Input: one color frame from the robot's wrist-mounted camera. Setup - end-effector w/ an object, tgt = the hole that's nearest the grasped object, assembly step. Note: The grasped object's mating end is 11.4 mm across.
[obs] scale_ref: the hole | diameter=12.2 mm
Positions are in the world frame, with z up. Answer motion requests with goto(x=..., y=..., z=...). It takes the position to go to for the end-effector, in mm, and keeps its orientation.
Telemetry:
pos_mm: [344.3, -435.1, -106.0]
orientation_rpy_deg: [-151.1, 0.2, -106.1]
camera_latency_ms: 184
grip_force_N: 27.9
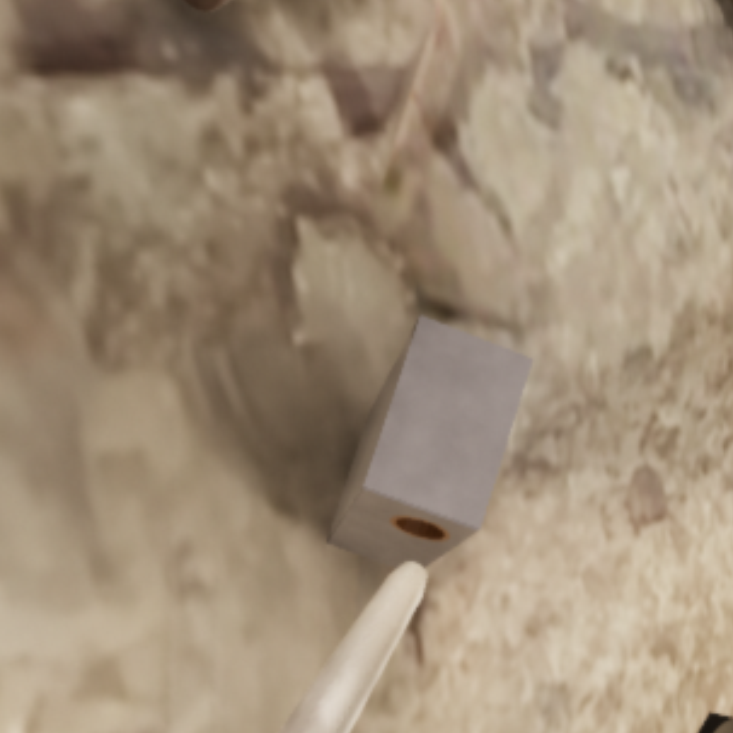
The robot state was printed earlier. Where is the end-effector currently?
[344.3, -435.1, -106.0]

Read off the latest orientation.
[-151.1, 0.2, -106.1]
